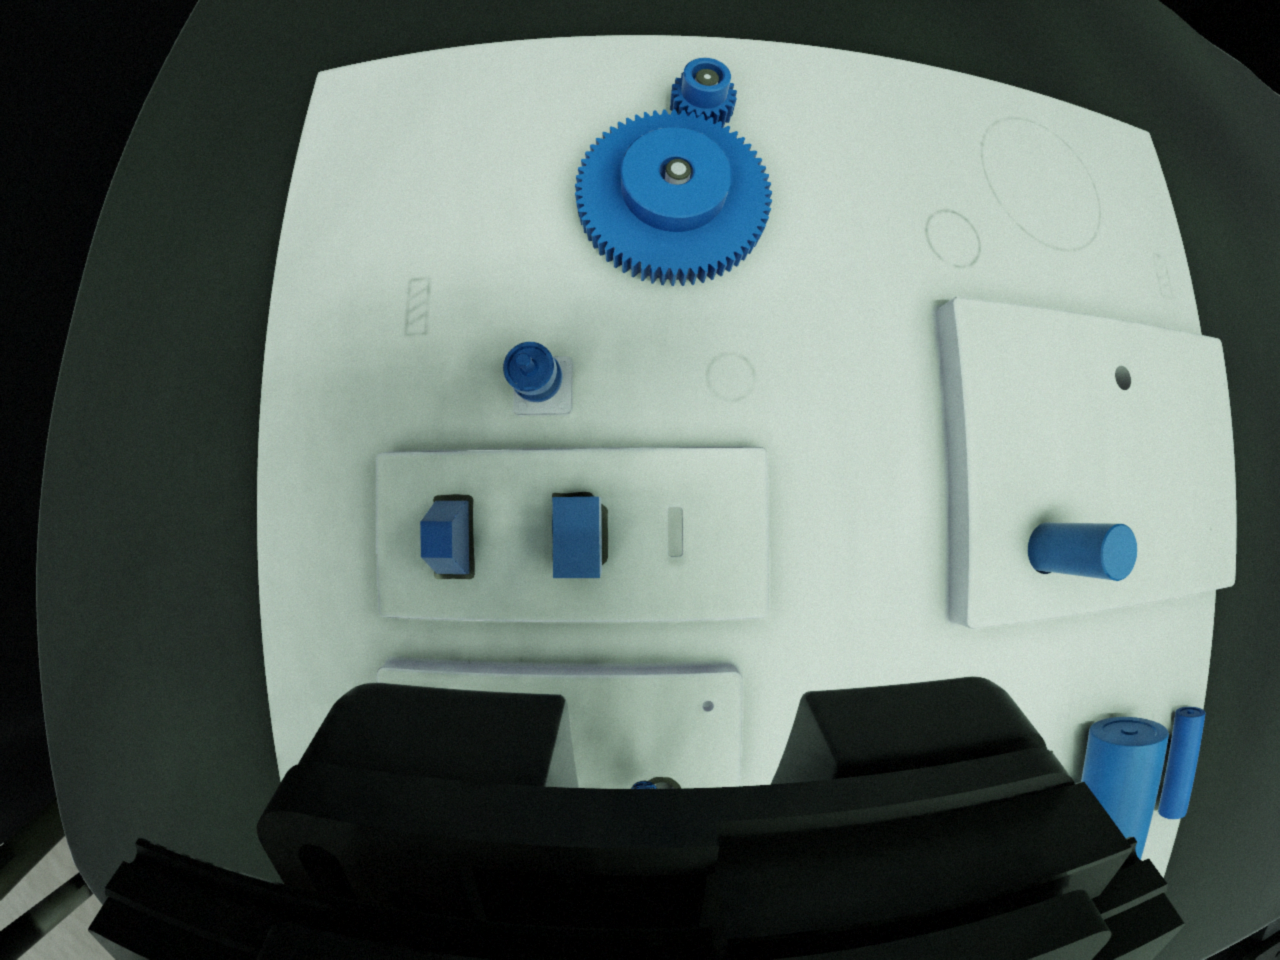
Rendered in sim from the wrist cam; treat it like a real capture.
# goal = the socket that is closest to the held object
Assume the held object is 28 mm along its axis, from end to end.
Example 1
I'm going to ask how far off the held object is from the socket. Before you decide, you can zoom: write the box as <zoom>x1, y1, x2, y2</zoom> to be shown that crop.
<zoom>600, 720, 730, 850</zoom>
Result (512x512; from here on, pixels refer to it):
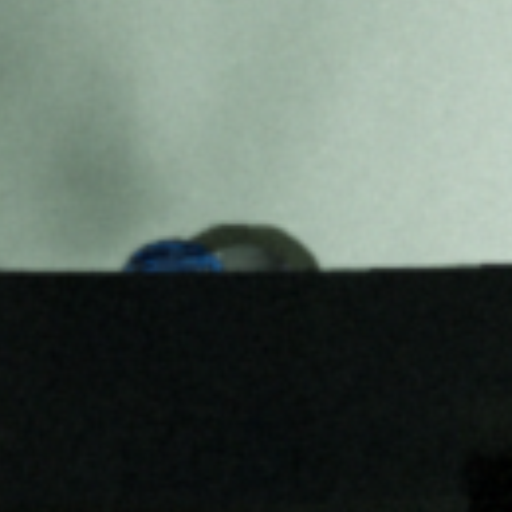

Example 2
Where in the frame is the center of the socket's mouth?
(242, 295)

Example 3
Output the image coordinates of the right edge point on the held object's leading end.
(230, 285)

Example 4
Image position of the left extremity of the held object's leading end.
(115, 293)

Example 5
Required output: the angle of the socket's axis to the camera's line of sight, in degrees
27 degrees

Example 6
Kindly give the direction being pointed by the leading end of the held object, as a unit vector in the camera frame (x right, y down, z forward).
[-0.01, 0.26, 0.97]

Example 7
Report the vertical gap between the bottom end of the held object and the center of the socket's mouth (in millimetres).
9 mm

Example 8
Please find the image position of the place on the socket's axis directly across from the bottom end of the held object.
(248, 345)

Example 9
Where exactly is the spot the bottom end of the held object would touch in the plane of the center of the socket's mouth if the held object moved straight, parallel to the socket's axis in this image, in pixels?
(170, 240)

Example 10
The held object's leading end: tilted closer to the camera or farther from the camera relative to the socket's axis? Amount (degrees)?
Farther, 12 degrees

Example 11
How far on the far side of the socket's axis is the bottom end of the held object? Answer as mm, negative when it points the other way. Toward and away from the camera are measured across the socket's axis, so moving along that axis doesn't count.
-5

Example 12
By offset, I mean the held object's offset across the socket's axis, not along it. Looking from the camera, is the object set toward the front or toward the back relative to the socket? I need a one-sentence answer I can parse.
It is set toward the front.
